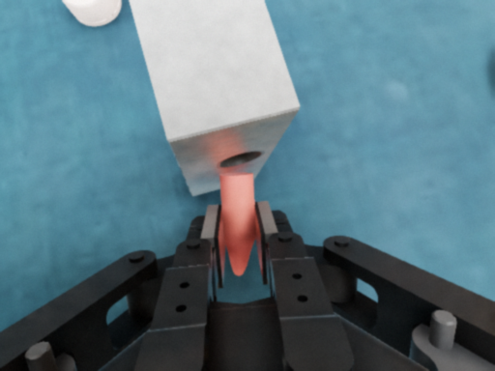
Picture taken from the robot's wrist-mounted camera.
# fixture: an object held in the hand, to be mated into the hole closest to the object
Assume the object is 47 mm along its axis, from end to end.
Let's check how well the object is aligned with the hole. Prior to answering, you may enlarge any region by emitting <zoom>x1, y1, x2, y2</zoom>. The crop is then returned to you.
<zoom>200, 80, 410, 290</zoom>
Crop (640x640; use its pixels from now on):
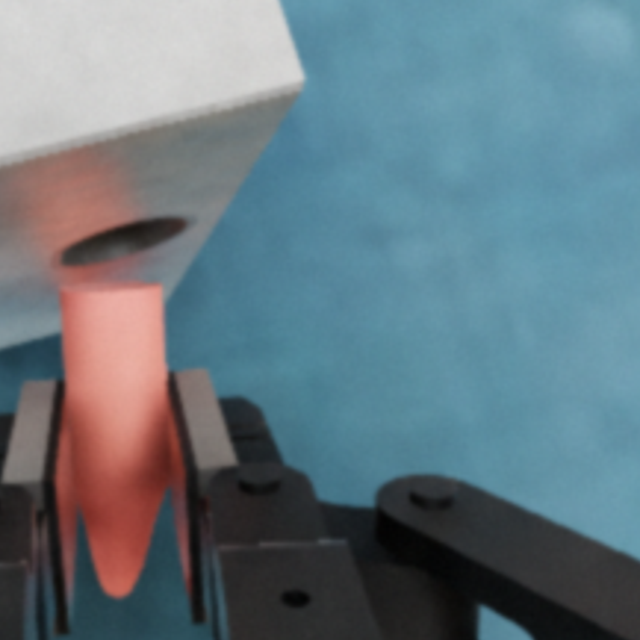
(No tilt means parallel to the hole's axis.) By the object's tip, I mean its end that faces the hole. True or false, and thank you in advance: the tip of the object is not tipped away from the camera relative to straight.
True
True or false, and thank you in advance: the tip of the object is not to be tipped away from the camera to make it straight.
False
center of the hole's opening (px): (122, 242)
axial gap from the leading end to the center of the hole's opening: 3 mm
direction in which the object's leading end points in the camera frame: [-0.05, -0.99, -0.12]
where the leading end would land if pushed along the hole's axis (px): (103, 267)
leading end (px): (109, 286)
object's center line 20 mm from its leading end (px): (116, 417)
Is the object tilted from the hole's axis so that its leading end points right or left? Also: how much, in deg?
14° right
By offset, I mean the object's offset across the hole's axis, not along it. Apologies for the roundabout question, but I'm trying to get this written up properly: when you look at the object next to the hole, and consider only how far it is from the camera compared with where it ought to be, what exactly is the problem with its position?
It's too far from the camera
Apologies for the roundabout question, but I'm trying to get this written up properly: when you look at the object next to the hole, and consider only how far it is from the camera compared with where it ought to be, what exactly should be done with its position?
Move it closer to the camera
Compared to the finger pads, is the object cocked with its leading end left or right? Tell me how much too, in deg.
1° right
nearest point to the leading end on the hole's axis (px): (128, 263)
